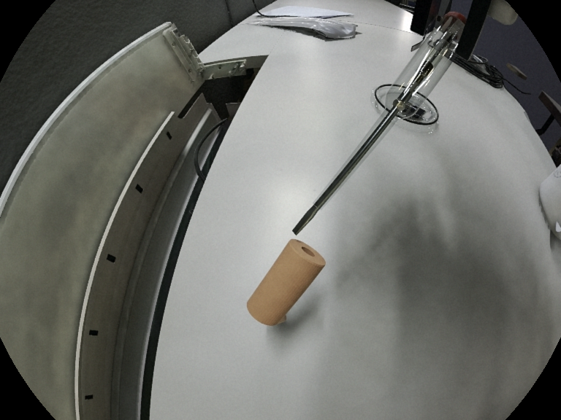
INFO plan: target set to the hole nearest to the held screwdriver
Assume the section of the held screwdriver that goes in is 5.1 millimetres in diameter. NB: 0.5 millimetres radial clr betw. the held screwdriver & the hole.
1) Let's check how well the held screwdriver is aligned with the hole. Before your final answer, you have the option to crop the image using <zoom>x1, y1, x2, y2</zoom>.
<zoom>220, 170, 350, 300</zoom>
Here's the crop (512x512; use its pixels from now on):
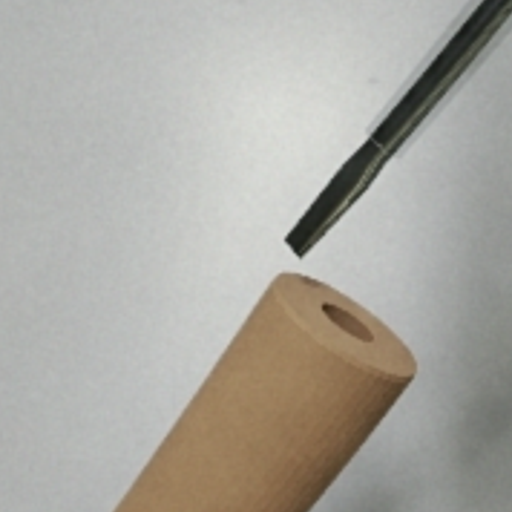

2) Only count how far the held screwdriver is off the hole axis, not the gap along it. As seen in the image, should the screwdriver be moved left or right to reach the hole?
Right

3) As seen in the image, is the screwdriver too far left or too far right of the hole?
Too far left

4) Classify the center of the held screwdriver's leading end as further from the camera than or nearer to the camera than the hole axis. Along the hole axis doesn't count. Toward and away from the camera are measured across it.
further

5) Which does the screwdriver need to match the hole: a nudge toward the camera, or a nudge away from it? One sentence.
It needs a nudge toward the camera.

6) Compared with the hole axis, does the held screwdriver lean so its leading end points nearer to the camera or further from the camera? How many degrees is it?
2° further

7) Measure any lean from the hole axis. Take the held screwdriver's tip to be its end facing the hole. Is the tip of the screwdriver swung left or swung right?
It's swung left.

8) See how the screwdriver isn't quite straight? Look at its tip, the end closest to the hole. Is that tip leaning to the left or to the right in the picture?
Left
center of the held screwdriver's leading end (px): (292, 249)
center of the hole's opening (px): (347, 322)
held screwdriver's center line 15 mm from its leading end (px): (391, 133)
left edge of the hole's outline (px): (321, 304)
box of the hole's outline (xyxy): [321, 303, 373, 342]
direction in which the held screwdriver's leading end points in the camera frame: [-0.61, 0.75, 0.24]
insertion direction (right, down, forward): [-0.52, 0.83, 0.19]
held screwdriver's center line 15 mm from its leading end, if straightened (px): (376, 121)
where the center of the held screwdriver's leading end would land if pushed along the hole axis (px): (279, 269)
